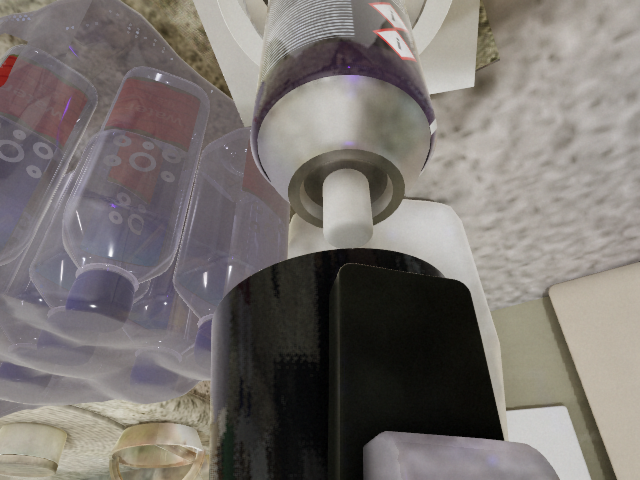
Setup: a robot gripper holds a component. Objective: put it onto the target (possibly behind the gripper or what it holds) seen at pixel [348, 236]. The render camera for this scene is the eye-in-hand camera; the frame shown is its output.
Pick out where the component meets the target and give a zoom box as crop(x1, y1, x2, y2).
crop(180, 140, 520, 480)
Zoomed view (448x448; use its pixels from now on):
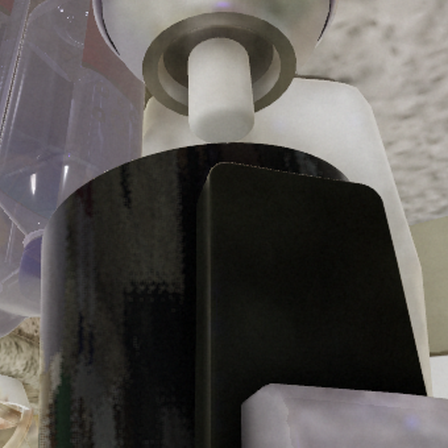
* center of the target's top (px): [222, 127]
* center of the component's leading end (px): [202, 240]
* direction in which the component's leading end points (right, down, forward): [-0.12, -0.77, 0.63]
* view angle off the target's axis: 51.3°
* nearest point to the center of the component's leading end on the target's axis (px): [228, 225]
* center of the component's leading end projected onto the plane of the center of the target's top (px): [199, 143]
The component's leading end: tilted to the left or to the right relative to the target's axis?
left
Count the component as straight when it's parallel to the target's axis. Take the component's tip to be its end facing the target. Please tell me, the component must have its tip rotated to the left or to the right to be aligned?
To the right.
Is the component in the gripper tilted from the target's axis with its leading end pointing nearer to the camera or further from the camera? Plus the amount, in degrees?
further, 0.7°
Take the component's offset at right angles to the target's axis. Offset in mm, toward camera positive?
-4.5 mm
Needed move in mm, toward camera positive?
4.5 mm
